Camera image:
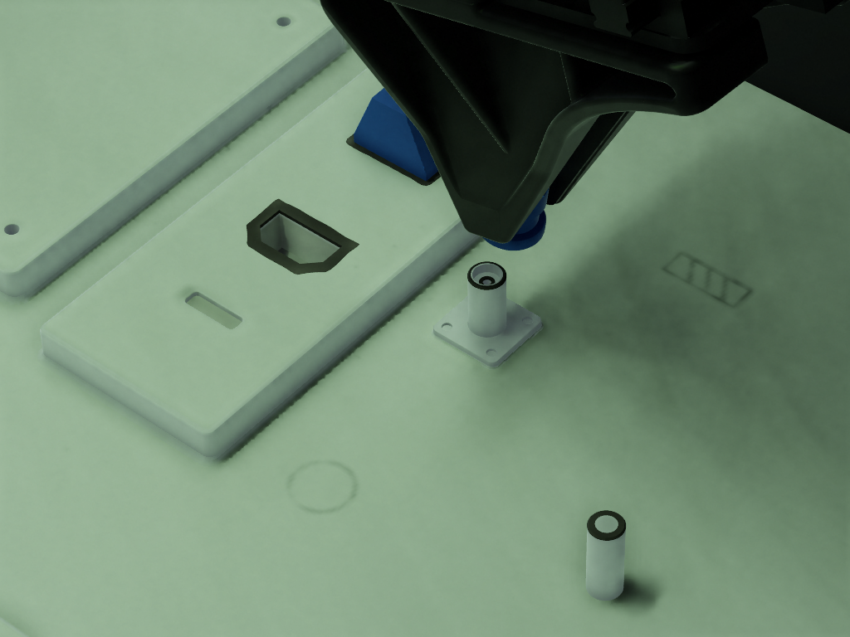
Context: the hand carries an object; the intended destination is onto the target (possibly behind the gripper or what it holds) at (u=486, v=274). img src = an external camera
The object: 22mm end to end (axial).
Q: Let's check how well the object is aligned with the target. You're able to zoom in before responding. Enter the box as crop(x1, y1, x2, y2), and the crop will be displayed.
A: crop(440, 180, 570, 310)
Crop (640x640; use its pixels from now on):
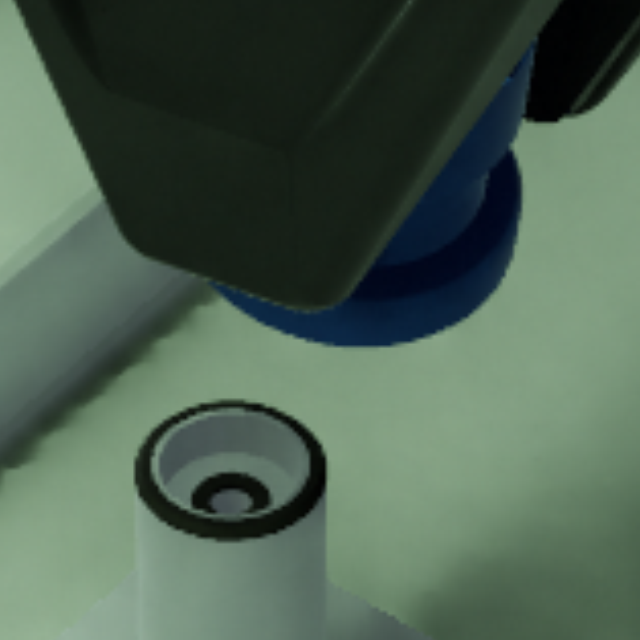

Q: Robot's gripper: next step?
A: Tilt the object's tail end 6.1° to the left and 5.8° away from the viewer, pivoting on its lower end. Move the object 5.1 mm to the left and 5.8 mm toward the viewer. Then slide it straight on.
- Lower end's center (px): (346, 223)
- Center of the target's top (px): (230, 463)
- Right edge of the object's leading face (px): (516, 234)
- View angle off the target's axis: 45.4°
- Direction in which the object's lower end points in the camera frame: [-0.08, 0.62, 0.78]
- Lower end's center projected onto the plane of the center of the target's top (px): (346, 369)
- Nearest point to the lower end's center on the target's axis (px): (229, 317)
